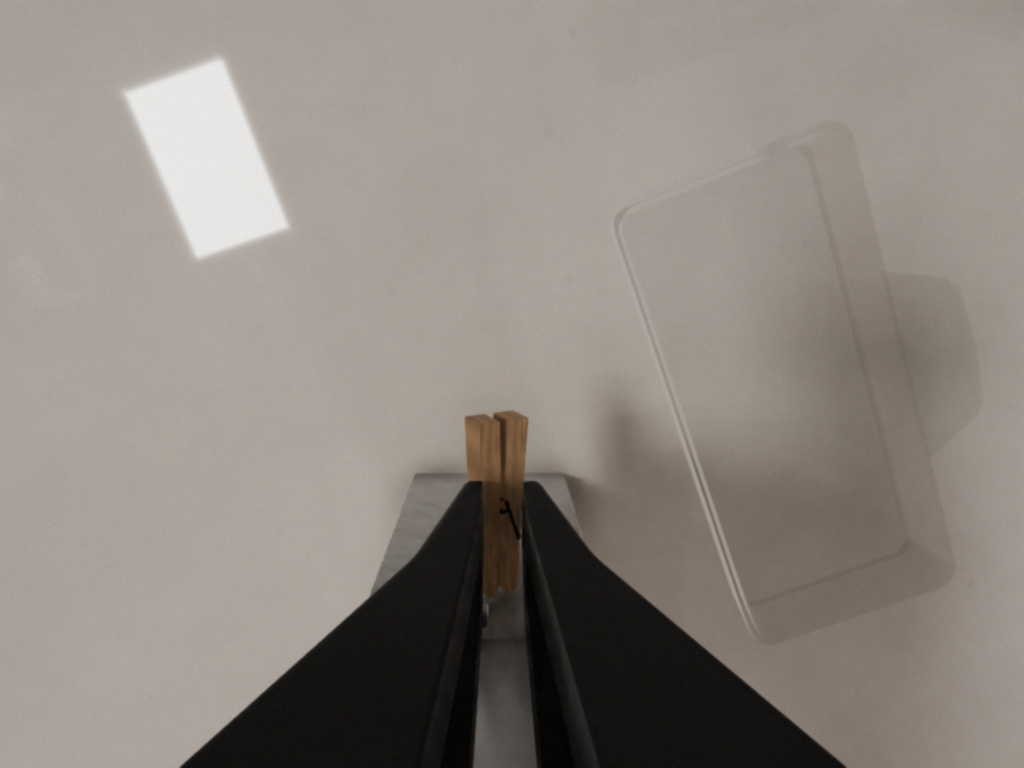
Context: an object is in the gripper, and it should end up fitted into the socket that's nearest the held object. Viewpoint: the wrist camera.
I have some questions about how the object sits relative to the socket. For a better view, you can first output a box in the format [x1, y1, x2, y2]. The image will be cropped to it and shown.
[360, 430, 580, 650]
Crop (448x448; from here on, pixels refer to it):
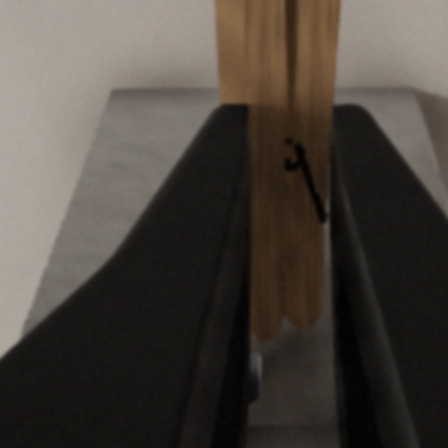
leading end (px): (273, 319)
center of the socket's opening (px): (209, 378)
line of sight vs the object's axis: 58°
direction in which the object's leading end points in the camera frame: [-0.02, 0.98, 0.21]
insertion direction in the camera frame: [0.00, 0.98, 0.22]
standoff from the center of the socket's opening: 2 mm
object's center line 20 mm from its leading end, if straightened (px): (272, 136)
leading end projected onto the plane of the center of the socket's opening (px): (273, 341)
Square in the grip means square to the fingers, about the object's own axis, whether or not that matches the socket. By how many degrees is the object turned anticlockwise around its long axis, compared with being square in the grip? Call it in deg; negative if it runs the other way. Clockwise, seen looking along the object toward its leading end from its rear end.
28
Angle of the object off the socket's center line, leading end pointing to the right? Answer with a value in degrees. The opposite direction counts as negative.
-1
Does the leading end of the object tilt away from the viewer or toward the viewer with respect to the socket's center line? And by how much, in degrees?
0°
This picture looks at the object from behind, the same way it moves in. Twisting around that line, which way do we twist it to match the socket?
Clockwise.
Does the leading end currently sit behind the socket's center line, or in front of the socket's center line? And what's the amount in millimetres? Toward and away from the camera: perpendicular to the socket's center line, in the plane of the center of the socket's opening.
6 mm behind
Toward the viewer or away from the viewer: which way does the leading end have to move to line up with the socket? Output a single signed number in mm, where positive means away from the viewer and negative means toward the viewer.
-6
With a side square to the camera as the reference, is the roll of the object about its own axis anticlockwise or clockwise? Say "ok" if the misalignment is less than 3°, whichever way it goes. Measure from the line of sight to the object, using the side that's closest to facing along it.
anticlockwise
